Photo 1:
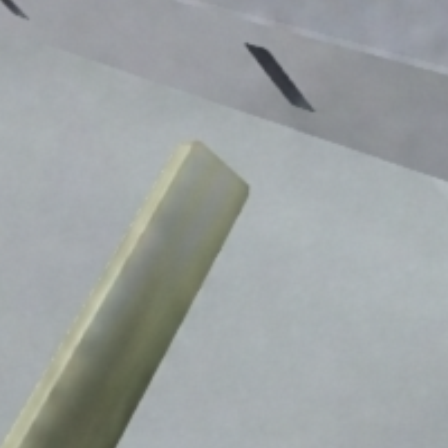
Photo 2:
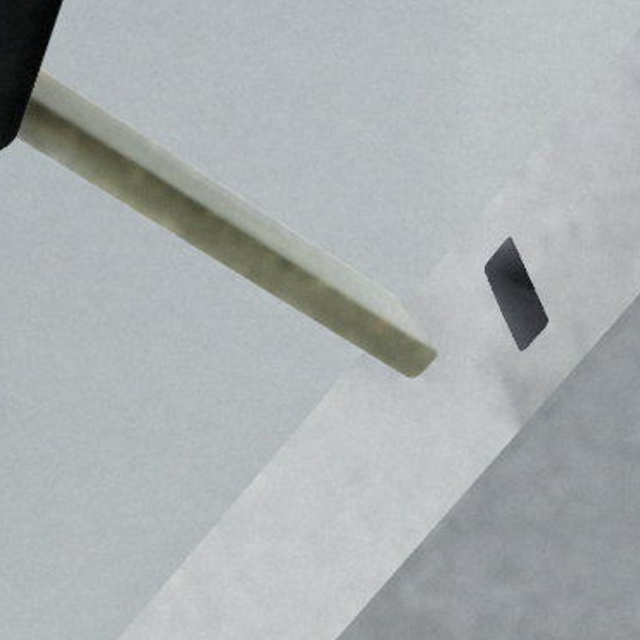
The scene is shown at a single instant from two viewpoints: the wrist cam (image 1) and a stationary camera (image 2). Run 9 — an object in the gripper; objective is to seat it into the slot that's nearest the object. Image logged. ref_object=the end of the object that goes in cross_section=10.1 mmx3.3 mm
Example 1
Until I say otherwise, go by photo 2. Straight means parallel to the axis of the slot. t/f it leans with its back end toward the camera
true
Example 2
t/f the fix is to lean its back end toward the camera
false
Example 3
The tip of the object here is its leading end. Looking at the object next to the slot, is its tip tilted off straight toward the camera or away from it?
Its tip is tilted off away from the camera.
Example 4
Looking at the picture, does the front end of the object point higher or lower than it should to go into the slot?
lower
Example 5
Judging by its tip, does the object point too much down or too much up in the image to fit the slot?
down
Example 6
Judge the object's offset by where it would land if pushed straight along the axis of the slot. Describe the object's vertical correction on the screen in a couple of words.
Move it up
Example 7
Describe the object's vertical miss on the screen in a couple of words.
Too far down
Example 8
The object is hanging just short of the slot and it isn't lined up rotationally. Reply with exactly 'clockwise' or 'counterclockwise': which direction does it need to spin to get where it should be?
clockwise
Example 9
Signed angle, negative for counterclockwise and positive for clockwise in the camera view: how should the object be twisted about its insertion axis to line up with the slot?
11°
